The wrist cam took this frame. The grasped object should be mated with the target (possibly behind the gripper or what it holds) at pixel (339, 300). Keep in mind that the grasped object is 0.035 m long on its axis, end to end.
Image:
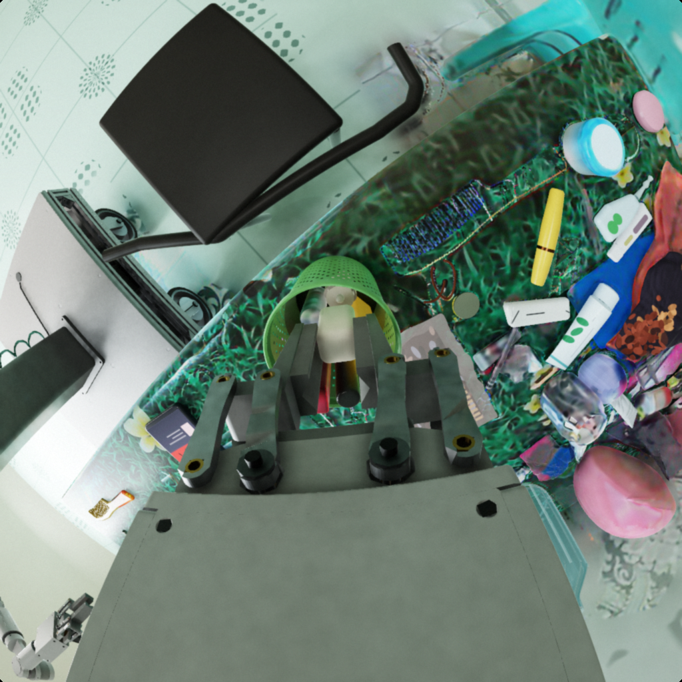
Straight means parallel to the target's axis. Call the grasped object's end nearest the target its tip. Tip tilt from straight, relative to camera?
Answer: 4° toward the camera.
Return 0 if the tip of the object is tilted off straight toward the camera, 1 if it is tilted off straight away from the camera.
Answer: 0
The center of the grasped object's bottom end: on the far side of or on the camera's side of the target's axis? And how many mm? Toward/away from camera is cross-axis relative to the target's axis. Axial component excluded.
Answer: far side, 1.8 mm
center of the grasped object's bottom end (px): (338, 320)
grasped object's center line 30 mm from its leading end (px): (337, 344)
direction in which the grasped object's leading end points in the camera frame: [0.00, -0.48, 0.88]
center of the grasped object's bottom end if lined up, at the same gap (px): (338, 317)
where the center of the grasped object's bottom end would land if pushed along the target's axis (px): (339, 302)
